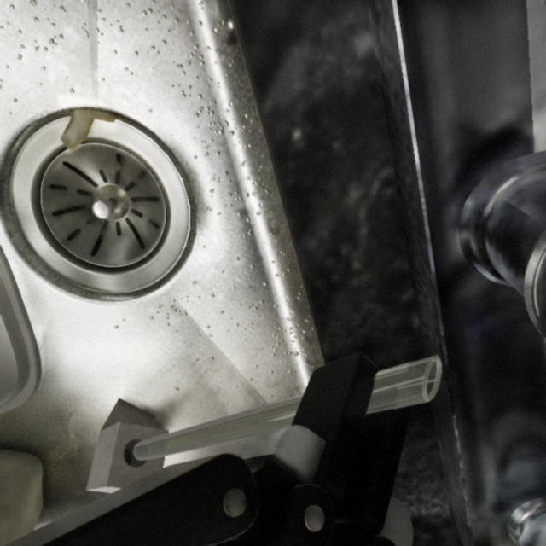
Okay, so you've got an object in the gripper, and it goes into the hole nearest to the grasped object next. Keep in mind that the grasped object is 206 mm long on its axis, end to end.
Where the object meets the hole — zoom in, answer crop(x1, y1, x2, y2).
crop(100, 410, 200, 510)
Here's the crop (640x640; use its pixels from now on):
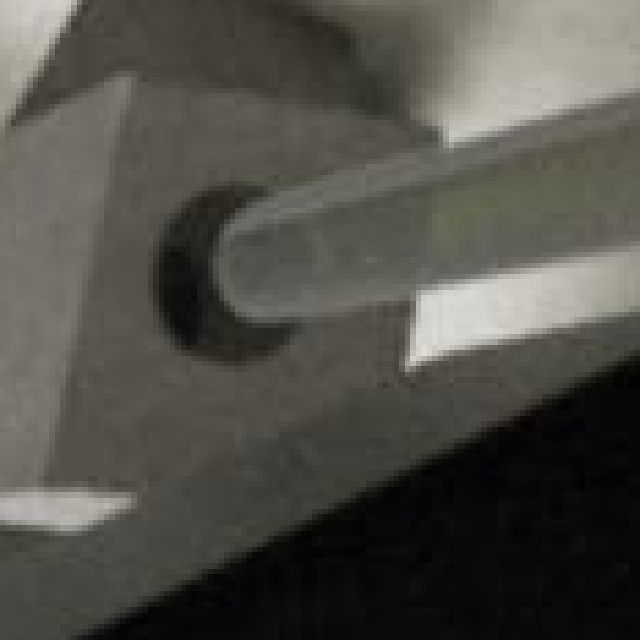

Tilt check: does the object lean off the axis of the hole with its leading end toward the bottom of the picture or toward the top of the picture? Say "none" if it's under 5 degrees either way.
none

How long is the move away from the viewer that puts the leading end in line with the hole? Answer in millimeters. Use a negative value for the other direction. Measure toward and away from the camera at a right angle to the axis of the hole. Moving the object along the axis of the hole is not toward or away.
+1.7

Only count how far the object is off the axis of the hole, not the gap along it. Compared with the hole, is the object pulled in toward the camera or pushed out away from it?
Pulled in

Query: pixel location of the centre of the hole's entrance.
(235, 273)

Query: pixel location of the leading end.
(269, 261)

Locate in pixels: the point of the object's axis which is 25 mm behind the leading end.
(376, 234)

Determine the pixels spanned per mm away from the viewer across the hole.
11.0

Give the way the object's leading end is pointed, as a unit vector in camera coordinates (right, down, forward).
[-0.56, 0.37, 0.74]

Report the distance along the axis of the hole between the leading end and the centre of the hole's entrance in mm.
13.7 mm

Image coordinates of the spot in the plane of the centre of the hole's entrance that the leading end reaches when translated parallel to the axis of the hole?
(217, 277)

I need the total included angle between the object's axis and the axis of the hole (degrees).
1 degree
